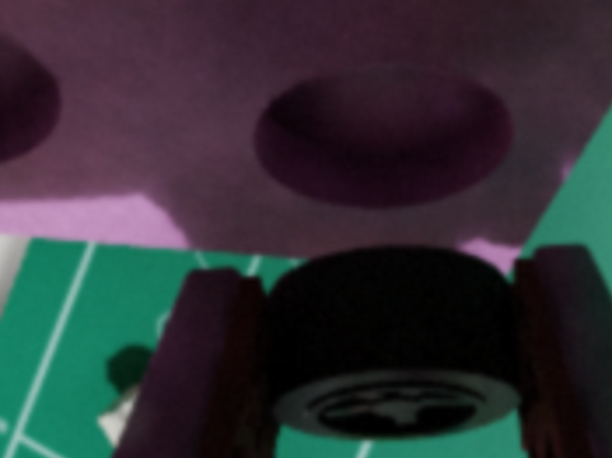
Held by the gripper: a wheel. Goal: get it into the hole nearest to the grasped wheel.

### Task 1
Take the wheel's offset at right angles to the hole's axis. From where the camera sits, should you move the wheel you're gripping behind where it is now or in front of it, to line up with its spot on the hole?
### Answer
In front
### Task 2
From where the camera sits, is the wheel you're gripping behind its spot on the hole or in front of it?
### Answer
Behind
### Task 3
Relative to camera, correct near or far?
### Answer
Near
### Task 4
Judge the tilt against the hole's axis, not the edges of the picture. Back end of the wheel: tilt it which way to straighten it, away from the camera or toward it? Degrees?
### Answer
Toward the camera, 6.9°
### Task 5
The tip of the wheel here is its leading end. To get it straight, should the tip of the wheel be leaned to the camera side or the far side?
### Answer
Lean it 6.9° to the far side.
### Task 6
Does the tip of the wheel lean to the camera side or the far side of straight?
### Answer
It leans to the camera side, by 6.9°.
